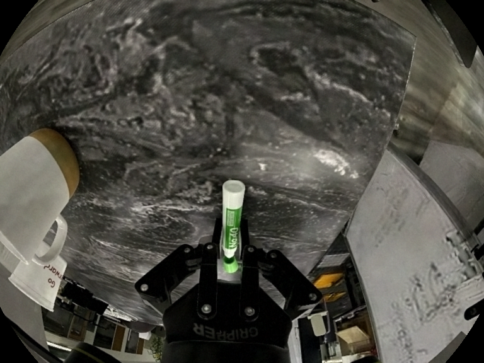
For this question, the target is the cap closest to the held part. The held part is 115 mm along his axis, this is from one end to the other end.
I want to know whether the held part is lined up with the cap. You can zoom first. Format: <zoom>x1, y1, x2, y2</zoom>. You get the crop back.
<zoom>180, 210, 280, 310</zoom>
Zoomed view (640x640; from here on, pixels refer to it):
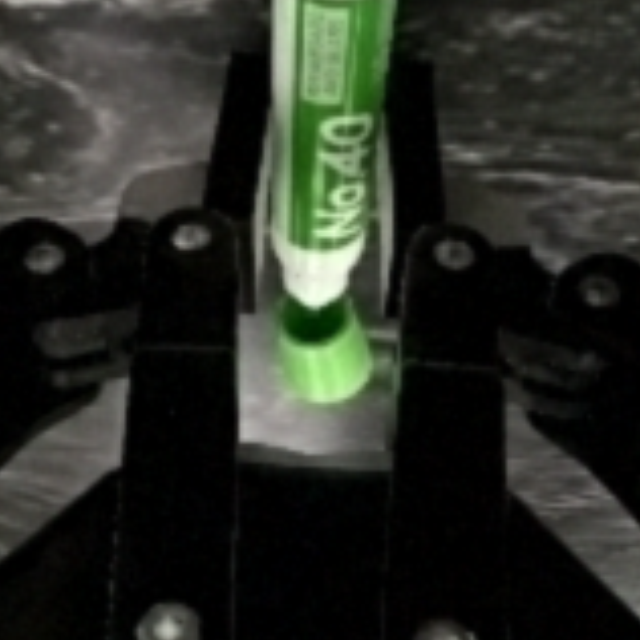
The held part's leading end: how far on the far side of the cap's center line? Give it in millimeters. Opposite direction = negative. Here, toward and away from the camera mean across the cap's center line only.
0.5
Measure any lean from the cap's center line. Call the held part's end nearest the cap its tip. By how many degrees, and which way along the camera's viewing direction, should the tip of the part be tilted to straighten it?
2° toward the camera
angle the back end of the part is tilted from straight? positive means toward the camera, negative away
+2°
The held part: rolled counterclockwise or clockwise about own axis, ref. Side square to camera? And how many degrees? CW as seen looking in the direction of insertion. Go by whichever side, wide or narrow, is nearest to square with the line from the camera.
Unclear from this view: probably between 18° clockwise and 13° counterclockwise. A closer look or another angle would help.
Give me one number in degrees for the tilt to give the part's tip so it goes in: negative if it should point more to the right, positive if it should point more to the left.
-8°
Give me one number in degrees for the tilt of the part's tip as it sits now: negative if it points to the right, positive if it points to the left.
+8°
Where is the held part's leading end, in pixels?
(313,310)
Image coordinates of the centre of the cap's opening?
(313,314)
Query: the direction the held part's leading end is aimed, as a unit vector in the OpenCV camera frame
[-0.09, 0.80, 0.60]
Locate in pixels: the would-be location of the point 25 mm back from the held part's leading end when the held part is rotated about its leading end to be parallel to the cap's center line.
(296,243)
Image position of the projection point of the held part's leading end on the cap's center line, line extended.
(313,312)
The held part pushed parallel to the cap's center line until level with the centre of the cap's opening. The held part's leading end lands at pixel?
(313,311)
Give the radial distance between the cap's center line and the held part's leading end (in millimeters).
0.5
